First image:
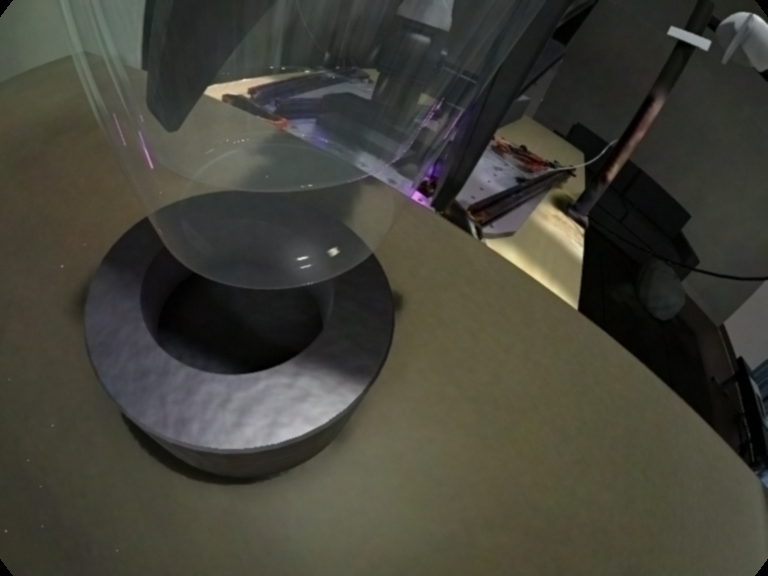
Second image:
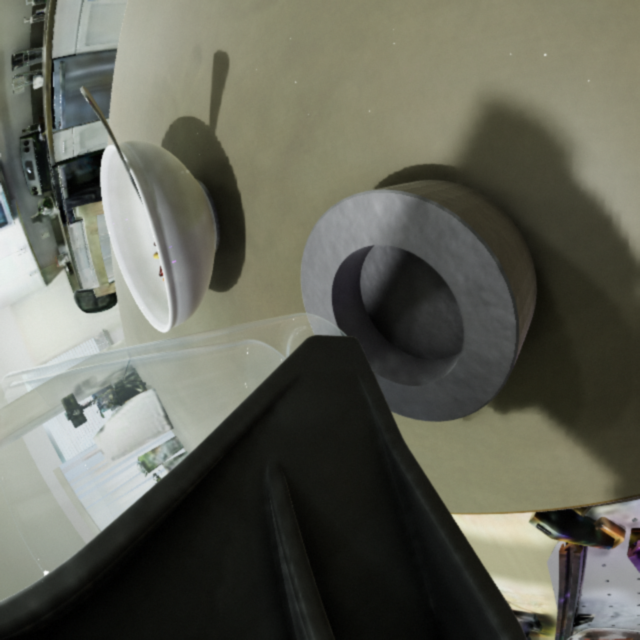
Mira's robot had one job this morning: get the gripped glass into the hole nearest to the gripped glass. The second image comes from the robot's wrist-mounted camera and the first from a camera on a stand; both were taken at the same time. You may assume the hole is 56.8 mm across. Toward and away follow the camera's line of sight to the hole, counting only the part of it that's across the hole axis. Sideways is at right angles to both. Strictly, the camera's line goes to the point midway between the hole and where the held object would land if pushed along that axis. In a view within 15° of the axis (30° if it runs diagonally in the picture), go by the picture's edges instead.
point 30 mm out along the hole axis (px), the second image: (338, 362)
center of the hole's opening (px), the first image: (235, 281)
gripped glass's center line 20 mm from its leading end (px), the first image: (279, 104)
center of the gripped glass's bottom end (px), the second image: (325, 384)
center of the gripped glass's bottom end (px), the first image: (275, 193)

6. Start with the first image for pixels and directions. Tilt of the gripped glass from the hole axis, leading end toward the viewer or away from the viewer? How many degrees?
5.0° away

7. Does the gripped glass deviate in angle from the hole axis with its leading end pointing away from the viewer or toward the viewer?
away
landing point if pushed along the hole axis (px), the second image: (381, 338)
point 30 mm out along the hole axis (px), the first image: (233, 190)

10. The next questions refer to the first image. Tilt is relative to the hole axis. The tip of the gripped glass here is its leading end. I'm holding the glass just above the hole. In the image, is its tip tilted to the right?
Yes

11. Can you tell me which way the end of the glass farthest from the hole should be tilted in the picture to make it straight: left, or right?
Right

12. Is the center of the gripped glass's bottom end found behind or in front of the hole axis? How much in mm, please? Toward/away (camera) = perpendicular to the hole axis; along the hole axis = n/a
4.4 mm in front

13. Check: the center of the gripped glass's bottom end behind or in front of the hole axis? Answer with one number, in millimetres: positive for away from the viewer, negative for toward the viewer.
-4.4
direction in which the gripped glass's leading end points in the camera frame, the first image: [-0.24, 0.57, 0.79]
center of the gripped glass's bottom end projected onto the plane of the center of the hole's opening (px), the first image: (267, 293)
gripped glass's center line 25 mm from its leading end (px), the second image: (262, 420)
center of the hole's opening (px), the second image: (390, 320)

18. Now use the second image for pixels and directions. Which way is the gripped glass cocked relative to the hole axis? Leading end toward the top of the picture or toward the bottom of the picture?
down

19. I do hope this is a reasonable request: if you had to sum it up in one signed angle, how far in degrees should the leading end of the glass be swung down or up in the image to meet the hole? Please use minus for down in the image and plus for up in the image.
+6.8°
